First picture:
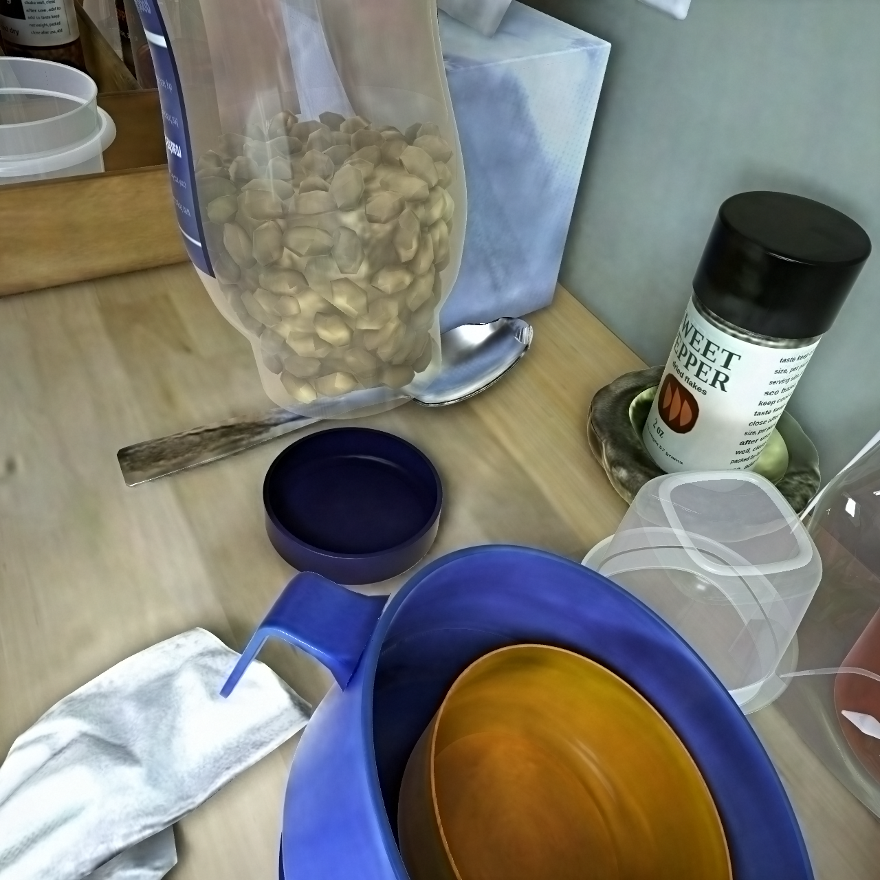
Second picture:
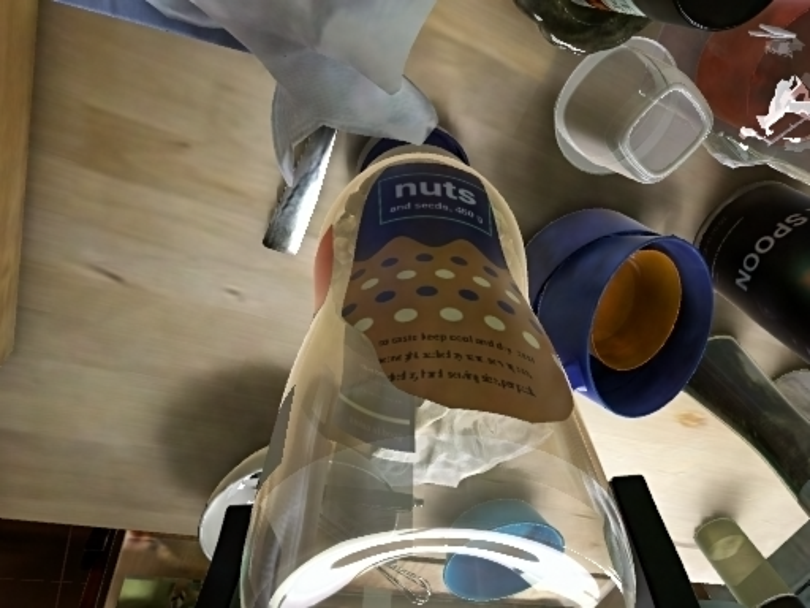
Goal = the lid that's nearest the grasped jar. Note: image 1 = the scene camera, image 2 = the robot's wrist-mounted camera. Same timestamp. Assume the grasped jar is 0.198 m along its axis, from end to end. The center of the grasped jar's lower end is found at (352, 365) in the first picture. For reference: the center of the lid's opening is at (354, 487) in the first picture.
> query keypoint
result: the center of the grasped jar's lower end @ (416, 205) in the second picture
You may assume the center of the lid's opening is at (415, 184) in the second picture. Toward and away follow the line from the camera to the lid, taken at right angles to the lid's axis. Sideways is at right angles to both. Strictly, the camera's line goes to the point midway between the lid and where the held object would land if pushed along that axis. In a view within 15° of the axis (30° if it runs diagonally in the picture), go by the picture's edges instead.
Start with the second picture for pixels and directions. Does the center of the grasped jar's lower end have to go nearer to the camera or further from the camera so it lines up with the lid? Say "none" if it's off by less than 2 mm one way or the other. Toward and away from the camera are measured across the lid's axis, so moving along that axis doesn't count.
Further
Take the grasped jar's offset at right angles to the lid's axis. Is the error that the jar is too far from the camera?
No
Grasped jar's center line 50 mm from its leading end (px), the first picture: (330, 224)
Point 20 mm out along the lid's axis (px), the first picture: (356, 448)
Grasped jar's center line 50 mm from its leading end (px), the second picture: (418, 254)
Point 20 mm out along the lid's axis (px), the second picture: (423, 197)
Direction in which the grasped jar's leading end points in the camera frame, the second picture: [0.00, -0.56, 0.83]
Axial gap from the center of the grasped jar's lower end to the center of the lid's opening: 48.1 mm
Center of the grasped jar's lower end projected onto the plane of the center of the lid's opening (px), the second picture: (399, 173)
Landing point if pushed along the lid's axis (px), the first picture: (348, 464)
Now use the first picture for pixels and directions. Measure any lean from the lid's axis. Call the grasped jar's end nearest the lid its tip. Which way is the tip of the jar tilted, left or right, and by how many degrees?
Right, 9 degrees
